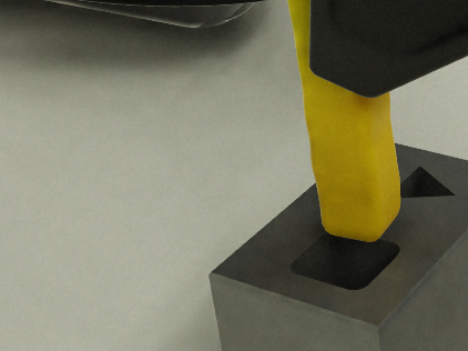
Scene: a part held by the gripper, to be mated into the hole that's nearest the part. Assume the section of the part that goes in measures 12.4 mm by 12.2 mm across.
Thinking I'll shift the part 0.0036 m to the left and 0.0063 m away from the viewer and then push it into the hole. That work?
Not yet. That move goes the wrong way. Turn the part 7° clockwise, as seen from its rear end. Shift the part 0.0036 m to the left and 0.0063 m toward the viewer. Then guide it straight in.

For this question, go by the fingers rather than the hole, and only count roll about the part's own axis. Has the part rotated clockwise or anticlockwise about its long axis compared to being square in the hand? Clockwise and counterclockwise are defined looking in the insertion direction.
anticlockwise

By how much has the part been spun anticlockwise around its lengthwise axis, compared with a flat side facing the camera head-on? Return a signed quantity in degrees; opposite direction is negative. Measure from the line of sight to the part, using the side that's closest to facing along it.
-29
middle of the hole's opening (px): [345, 258]
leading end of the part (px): [362, 227]
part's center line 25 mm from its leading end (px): [348, 106]
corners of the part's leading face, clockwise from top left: [348, 207], [401, 216], [378, 248], [323, 238]
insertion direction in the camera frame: [0.07, 0.86, 0.51]
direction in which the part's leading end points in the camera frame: [0.08, 0.85, 0.52]
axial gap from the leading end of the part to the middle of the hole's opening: 0.0019 m
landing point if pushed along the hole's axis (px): [363, 236]
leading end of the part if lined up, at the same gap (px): [344, 249]
